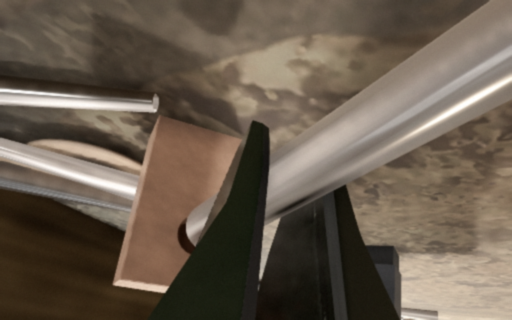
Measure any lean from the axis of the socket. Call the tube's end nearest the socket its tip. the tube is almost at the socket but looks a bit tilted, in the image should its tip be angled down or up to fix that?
its tip should be angled down.
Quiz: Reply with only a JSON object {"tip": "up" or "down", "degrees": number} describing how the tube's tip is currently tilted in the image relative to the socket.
{"tip": "up", "degrees": 3}
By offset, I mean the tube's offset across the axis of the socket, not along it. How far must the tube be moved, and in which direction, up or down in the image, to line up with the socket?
3.3 mm up
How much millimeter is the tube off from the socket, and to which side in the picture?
4.5 mm to the left
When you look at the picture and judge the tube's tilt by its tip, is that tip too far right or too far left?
The tip is too far right.
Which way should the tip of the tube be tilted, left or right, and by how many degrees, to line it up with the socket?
Left, 3 degrees
